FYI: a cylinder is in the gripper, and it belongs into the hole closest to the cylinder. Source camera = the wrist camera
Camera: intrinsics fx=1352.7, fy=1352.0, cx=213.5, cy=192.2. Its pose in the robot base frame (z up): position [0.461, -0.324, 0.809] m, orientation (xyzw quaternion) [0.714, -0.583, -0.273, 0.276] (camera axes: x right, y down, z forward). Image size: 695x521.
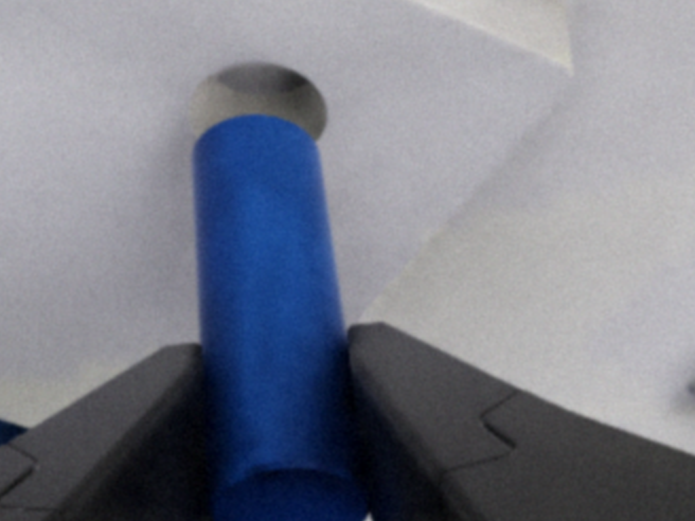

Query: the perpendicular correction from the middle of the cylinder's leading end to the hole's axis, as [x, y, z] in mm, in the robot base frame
[-1.9, -0.1, 0.0]

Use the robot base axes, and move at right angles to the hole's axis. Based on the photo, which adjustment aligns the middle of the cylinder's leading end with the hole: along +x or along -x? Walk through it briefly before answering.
Move right ≈ -0.2 mm, along [0.15, -0.99, 0.00]
Move to the far side ≈ 1.9 mm, along [-0.99, -0.15, 0.00]
x: -0.2 × 0.15 + 1.9 × -0.99 = -1.9 mm
Answer: -x

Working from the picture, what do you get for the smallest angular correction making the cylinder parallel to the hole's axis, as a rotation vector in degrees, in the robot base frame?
[-6, -2, 0]

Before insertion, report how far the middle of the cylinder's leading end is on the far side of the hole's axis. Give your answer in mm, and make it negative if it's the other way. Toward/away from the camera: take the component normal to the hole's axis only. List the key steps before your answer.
Leading end at (255, 158), hole at (257, 116)
Gap along the axis ≈ 9.8 mm
Pushed straight in, it lands at (259, 104)
Its miss has a component of 11.3 px to the near side
Scale that way ≈ 5.89 px/mm
Offset = 11.3 / 5.89 = 1.9 mm
Answer: -1.9

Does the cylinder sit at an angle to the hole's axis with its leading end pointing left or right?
left

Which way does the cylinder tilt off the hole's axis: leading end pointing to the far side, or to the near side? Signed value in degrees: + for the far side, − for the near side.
1

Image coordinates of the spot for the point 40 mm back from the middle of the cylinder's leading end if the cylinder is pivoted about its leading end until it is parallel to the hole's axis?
(237, 436)
